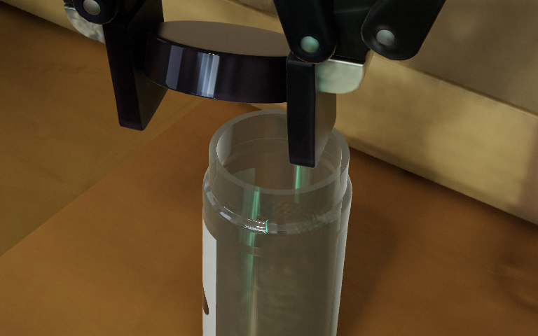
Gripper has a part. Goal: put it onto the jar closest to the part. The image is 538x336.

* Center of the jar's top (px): [279, 149]
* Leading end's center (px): [226, 81]
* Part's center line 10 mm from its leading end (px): [230, 45]
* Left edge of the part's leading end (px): [143, 71]
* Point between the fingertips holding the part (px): [228, 129]
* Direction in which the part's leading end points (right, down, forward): [-0.13, 0.95, 0.29]
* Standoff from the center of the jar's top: 1.8 cm
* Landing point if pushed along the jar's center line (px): [225, 134]
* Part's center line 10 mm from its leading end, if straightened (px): [226, 49]

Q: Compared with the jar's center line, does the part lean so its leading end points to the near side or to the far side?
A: Near side

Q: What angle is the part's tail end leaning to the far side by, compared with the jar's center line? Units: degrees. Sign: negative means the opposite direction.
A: 21

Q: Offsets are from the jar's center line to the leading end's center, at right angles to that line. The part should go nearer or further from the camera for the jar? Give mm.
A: Nearer, 6 mm.

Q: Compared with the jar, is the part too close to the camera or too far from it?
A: Too far

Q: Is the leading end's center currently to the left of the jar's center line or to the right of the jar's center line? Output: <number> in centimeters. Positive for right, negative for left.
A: -1.5

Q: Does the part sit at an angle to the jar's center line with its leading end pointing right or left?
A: Left

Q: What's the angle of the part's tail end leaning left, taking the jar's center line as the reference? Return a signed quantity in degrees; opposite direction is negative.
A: -6
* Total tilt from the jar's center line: 22°
